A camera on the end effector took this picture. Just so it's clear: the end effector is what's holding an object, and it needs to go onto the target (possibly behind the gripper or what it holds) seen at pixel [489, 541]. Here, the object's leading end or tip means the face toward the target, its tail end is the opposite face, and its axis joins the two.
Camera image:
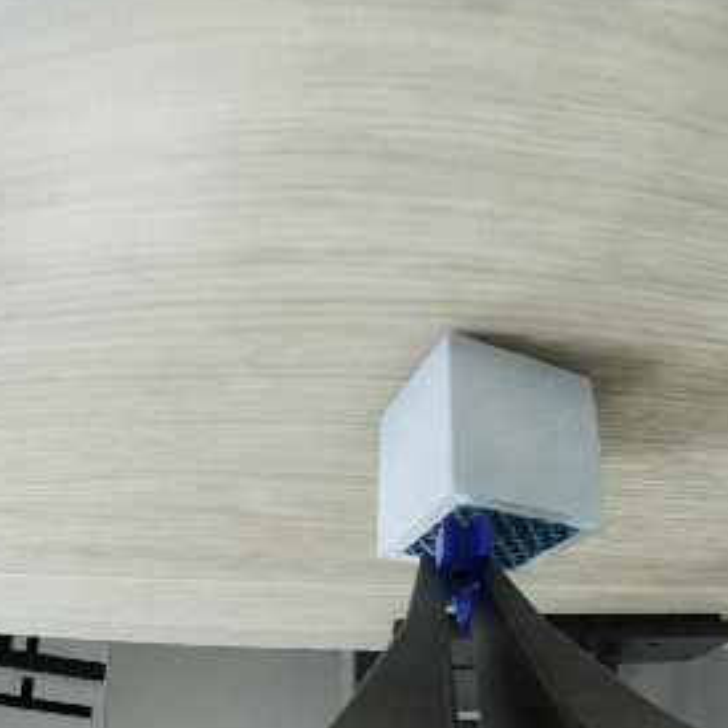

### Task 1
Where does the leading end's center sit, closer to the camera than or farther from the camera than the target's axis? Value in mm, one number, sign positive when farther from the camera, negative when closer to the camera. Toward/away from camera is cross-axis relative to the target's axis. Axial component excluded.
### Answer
-0.8

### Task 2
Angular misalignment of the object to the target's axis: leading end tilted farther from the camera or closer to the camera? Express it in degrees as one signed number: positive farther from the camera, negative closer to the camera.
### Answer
+2

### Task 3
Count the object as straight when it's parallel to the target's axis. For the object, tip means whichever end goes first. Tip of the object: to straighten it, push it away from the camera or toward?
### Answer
Toward

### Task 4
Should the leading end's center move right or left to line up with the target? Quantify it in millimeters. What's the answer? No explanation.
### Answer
Right, 8.2 mm

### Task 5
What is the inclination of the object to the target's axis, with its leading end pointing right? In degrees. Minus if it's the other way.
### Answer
+1
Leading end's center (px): (452,559)
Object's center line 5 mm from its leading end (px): (452,580)
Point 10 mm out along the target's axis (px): (491,584)
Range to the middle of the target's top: 14.9 cm
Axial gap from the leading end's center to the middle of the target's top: 4.3 mm
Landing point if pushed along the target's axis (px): (452,541)
